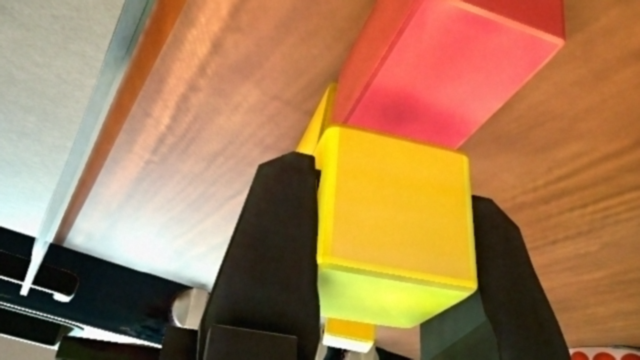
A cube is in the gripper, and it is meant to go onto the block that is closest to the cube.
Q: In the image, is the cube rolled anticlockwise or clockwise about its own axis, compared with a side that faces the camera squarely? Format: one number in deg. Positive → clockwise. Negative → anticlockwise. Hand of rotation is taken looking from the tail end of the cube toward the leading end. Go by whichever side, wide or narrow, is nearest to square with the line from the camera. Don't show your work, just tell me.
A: 20
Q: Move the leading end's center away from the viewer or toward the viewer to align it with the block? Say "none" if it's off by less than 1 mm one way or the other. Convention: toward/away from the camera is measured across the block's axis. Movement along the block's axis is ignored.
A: toward
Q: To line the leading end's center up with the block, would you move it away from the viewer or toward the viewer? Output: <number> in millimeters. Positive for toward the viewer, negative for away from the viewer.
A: 2.2
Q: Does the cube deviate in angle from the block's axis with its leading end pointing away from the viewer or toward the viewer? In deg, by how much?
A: 0°
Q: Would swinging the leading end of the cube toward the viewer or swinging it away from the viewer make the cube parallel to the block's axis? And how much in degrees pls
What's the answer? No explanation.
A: 0°
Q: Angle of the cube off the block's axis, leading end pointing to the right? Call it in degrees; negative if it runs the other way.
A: -6
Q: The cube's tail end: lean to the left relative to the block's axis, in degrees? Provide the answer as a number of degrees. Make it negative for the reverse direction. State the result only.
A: -6
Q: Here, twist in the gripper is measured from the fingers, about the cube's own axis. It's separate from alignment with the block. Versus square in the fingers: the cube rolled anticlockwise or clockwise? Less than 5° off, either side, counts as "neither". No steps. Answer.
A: neither
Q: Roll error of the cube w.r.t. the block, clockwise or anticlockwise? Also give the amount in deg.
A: anticlockwise, 1°
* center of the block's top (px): (422, 110)
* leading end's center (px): (375, 169)
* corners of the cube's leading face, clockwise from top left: (328, 116), (472, 149), (411, 211), (292, 187)
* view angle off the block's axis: 52°
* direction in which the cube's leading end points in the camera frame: [0.07, -0.86, 0.50]
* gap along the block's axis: 15.6 mm
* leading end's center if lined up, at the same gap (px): (416, 169)
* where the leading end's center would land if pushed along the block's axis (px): (383, 112)
